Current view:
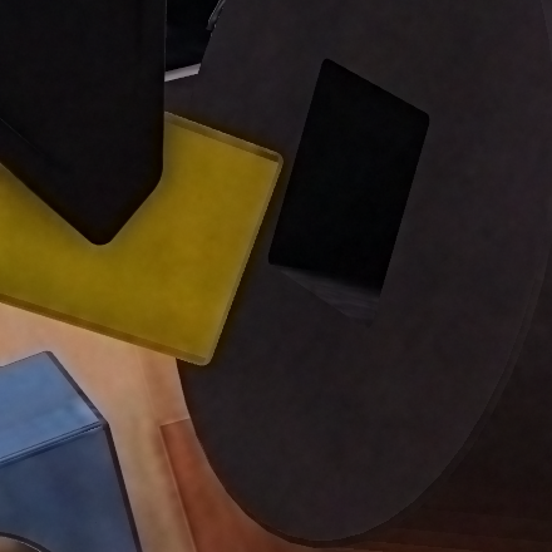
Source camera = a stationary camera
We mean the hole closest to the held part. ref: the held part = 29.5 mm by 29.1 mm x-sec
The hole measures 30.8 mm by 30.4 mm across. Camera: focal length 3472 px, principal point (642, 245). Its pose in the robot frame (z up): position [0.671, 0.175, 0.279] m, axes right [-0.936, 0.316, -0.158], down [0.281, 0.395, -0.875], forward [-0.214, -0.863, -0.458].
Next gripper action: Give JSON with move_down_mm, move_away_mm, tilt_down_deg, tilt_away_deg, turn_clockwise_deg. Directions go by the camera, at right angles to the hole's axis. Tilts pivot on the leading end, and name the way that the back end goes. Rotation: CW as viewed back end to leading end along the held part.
{"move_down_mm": -9.7, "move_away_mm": 3.9, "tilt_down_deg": 9, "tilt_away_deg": 3, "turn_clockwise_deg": 6}
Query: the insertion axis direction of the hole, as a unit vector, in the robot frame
[-0.83, -0.22, -0.51]
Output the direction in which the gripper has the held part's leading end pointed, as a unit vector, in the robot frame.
[-0.74, -0.21, -0.64]
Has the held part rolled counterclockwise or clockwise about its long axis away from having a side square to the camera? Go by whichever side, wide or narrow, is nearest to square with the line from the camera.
clockwise
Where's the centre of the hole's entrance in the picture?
(346, 191)
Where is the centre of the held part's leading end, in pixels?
(195, 240)
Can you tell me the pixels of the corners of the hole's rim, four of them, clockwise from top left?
(323, 56), (431, 115), (369, 331), (266, 262)
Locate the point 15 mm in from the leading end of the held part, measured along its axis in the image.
(102, 208)
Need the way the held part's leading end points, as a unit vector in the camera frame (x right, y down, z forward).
[0.72, 0.27, 0.63]
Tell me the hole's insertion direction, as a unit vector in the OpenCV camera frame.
[0.79, 0.13, 0.60]
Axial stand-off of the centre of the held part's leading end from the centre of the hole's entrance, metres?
0.0247 m
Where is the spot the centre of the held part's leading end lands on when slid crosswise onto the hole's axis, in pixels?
(191, 165)
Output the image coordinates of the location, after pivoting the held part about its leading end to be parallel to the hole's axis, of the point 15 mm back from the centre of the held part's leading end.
(95, 225)
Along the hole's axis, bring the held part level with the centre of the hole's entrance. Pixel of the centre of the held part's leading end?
(350, 263)
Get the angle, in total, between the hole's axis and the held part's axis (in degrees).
9
